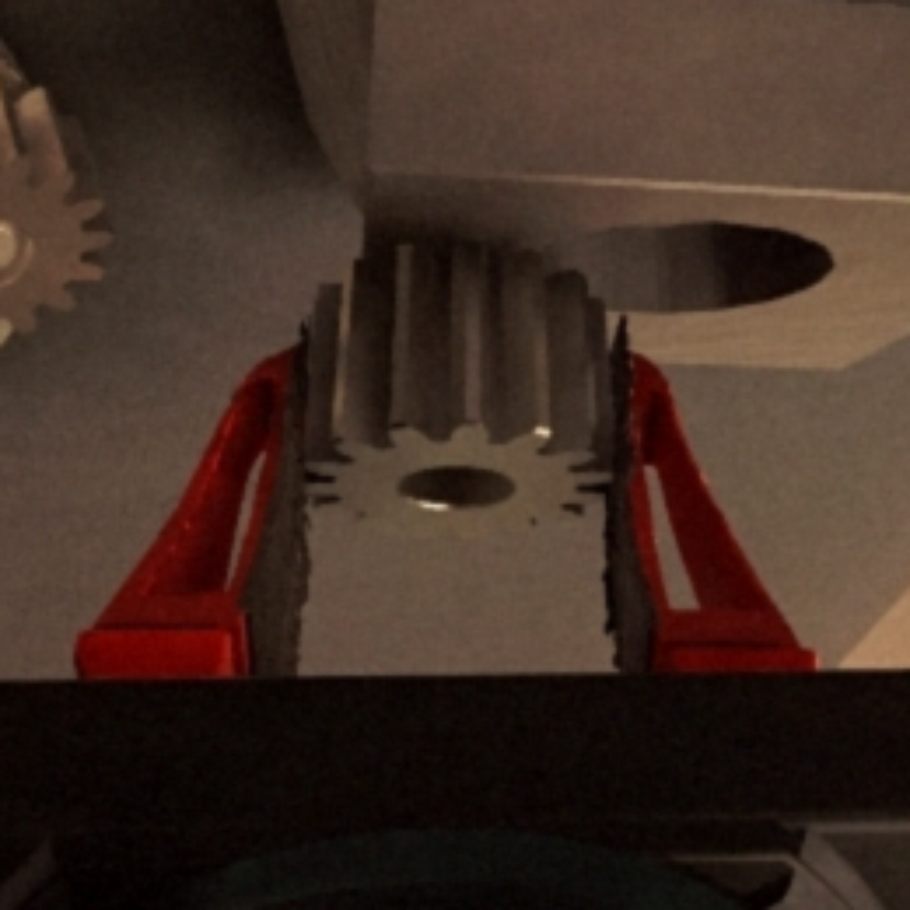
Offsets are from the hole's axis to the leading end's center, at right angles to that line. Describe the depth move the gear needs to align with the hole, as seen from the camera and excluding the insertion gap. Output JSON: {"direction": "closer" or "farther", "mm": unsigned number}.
{"direction": "farther", "mm": 2.6}
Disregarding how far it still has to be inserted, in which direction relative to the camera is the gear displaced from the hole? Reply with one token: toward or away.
toward
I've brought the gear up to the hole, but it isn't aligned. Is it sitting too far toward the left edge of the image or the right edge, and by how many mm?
The left edge, 31.2 mm
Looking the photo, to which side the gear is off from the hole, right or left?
Left
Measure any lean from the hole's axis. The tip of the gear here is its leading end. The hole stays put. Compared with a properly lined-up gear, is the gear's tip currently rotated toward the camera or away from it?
The tip is rotated 14° away from the camera.
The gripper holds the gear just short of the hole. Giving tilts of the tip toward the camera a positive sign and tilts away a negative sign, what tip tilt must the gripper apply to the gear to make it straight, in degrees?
+14°
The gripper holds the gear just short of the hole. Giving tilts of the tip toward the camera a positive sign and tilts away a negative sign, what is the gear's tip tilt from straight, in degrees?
-14°
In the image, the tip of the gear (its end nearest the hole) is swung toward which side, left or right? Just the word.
left
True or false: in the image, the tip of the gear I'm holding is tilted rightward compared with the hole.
False
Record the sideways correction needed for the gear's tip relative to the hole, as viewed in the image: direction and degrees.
Right, 2°
